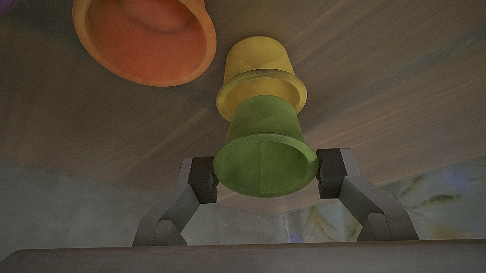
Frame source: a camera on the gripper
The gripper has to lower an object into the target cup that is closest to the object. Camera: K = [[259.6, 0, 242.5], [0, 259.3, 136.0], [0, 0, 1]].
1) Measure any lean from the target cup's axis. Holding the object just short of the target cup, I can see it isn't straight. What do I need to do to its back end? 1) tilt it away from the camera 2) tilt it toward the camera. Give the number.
1
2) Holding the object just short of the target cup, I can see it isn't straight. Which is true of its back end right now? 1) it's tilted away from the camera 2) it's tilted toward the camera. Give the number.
2
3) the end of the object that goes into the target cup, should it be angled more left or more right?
left
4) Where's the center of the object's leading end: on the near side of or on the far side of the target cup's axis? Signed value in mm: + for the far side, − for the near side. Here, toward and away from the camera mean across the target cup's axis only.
-3.5
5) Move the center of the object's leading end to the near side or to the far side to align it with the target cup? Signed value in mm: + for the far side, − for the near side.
+3.5
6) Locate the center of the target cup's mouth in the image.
[261, 104]
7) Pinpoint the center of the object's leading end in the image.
[264, 119]
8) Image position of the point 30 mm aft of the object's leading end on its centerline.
[265, 159]
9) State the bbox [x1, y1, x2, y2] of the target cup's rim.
[223, 78, 299, 125]
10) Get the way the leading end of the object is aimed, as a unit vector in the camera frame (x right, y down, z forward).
[0.04, -0.71, 0.70]
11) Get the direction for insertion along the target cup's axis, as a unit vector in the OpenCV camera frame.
[-0.05, -0.86, 0.51]
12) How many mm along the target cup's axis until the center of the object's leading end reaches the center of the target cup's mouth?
13.3 mm
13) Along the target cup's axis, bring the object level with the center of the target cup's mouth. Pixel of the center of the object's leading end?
[262, 101]
